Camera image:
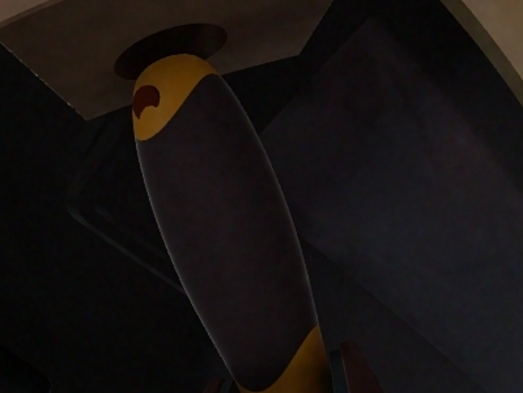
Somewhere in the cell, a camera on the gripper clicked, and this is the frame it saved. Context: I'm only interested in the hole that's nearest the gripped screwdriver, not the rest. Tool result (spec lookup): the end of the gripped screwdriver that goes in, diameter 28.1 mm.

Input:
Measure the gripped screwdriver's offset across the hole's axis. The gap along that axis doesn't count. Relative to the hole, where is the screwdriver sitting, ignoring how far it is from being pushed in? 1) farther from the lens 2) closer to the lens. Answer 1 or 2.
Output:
1
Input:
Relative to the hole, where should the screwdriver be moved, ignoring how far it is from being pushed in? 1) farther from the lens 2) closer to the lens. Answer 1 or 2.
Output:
2
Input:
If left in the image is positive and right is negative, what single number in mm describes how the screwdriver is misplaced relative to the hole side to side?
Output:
+1.9 mm
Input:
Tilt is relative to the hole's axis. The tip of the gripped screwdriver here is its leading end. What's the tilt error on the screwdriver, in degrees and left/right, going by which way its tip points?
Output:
2° left
